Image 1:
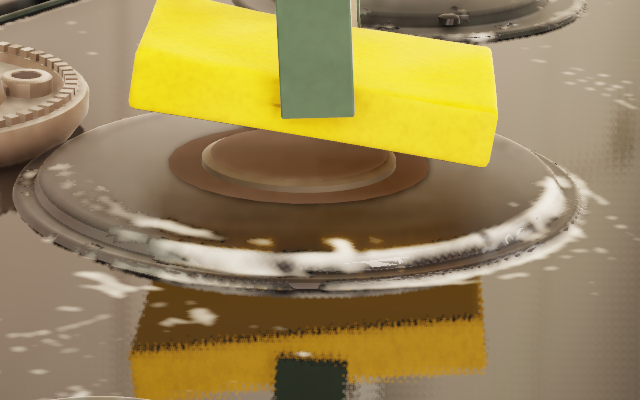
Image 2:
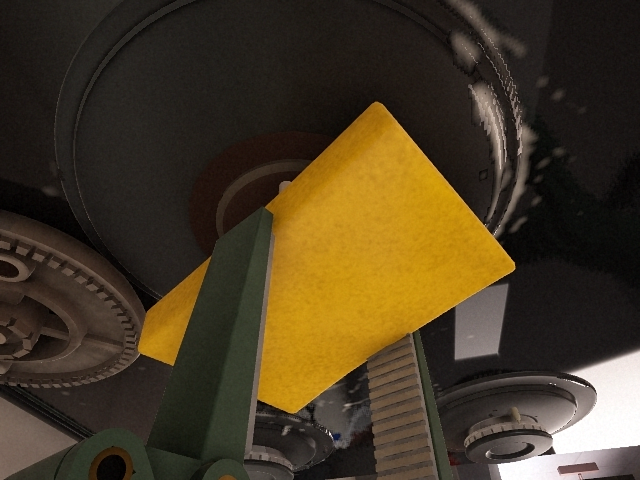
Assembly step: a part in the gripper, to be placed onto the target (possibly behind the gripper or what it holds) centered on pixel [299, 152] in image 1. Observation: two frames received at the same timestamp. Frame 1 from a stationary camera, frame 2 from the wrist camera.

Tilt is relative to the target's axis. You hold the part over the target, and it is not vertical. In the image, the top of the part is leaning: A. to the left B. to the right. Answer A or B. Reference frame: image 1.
B
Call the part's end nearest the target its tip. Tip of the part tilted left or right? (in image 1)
Left
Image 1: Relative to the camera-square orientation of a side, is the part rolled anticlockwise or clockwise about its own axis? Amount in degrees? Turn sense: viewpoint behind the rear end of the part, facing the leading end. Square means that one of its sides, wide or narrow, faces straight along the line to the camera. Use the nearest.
0 deg
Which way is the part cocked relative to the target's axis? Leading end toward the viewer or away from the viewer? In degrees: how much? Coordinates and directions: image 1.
away, 1 deg
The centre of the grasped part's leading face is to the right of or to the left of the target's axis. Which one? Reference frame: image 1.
right
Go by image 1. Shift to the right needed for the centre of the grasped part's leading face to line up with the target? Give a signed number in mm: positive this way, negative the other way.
-4.3
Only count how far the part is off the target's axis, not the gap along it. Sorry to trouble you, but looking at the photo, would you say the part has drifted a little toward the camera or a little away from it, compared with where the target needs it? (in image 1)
toward
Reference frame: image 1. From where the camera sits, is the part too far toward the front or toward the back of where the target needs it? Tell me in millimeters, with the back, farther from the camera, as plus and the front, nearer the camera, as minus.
-10.8 mm
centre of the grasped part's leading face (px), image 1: (312, 104)
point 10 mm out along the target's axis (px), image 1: (299, 124)
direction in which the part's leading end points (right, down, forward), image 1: [-0.16, 0.93, 0.32]
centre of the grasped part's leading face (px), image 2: (321, 273)
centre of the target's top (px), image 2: (294, 231)
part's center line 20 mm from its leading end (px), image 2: (329, 310)
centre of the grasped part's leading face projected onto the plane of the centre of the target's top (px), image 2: (319, 238)
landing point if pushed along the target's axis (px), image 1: (311, 162)
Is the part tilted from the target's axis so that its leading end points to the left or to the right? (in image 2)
left
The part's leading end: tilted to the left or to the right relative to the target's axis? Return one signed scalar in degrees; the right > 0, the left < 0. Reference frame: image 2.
-6
